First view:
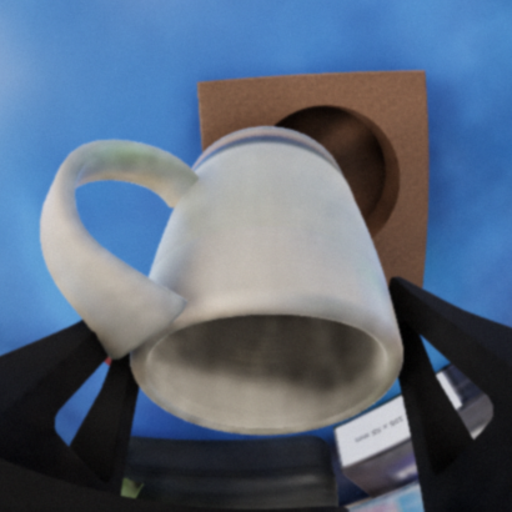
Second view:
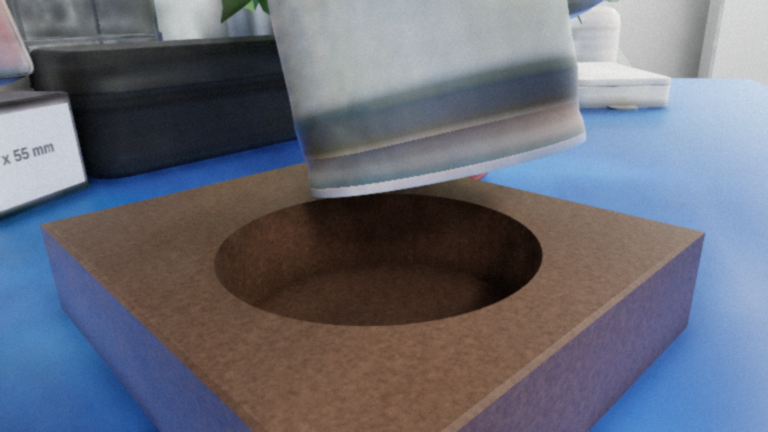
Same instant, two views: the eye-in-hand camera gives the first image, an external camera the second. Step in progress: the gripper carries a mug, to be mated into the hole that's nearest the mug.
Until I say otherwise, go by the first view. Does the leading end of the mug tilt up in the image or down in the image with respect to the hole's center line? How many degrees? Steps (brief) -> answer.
Leading end at [265, 205]
50 mm back along its center line: [268, 270]
If it were straight, that would be at [265, 240]
The difference has a component of 32.0 px down in the image
At about 2.5 px/mm, that's 32.0 / 2.5 = 12.8 mm
Its back end leans asin(12.8 / 50) = 15° that way, so its leading end points up in the image
So: up, 15 deg

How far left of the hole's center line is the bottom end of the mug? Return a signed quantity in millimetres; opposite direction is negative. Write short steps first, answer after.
Leading end at [265, 205], hole at [326, 184]
Gap along the axis ≈ 13.3 mm
Pushed straight in, it lands at [265, 198]
Its miss has a component of 60.7 px left
Scale that way ≈ 1.9 px/mm
Offset = 60.7 / 1.9 = 31.9 mm
So: 31.9

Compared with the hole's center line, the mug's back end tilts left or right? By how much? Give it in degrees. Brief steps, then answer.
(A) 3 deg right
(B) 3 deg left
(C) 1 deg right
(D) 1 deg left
Leading end at [265, 205]
50 mm back along its center line: [268, 270]
If it were straight, that would be at [265, 240]
The difference has a component of 3.7 px right
At about 2.75 px/mm, that's 3.7 / 2.75 = 1.3 mm
Its back end leans asin(1.3 / 50) = 1° that way, so its leading end points left
So: C

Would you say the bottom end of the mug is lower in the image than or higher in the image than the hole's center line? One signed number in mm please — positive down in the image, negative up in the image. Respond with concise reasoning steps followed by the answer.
Leading end at [265, 205], hole at [326, 184]
Gap along the axis ≈ 13.3 mm
Pushed straight in, it lands at [265, 198]
Its miss has a component of 14.4 px down in the image
Scale that way ≈ 1.86 px/mm
Offset = 14.4 / 1.86 = 7.7 mm
So: 7.7
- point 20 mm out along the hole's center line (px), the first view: [333, 192]
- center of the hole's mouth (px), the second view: [378, 241]
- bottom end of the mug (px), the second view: [443, 164]
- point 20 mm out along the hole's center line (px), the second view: [375, 167]
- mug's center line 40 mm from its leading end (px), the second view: [417, 27]
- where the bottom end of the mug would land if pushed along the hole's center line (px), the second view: [443, 206]
